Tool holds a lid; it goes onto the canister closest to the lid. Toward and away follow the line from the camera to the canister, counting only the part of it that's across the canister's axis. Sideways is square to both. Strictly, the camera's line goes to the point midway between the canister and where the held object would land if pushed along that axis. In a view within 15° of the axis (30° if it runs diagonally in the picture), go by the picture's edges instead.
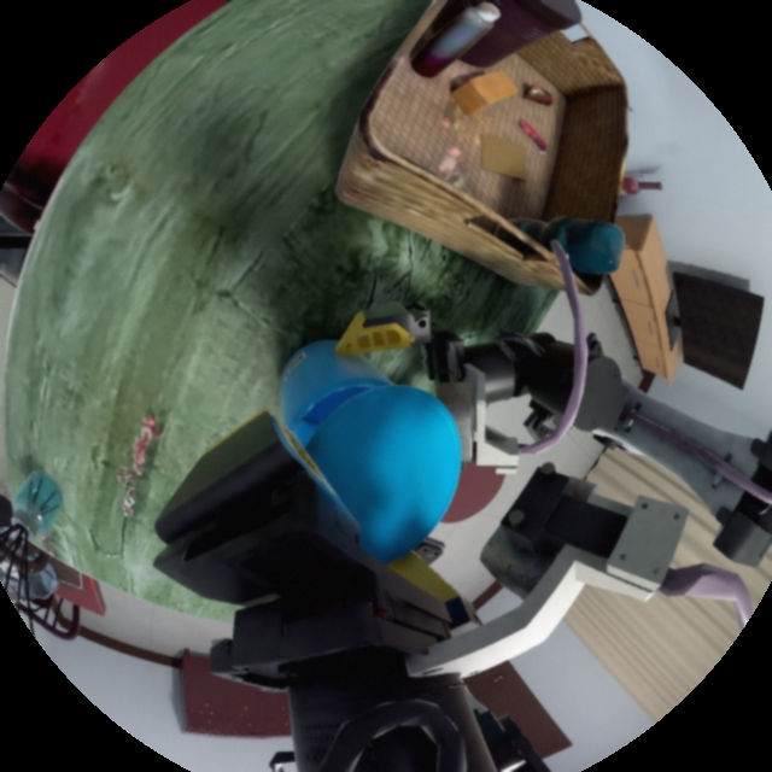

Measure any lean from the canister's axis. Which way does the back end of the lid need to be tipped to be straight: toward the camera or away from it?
The back end needs to be tipped away from the camera.
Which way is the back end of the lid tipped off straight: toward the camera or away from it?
The back end is tipped toward the camera.
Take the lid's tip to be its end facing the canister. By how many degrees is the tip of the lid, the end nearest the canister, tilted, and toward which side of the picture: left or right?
18° to the left
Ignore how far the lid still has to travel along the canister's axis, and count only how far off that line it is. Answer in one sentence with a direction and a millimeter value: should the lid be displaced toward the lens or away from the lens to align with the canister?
It should be displaced 14 mm away from the lens.
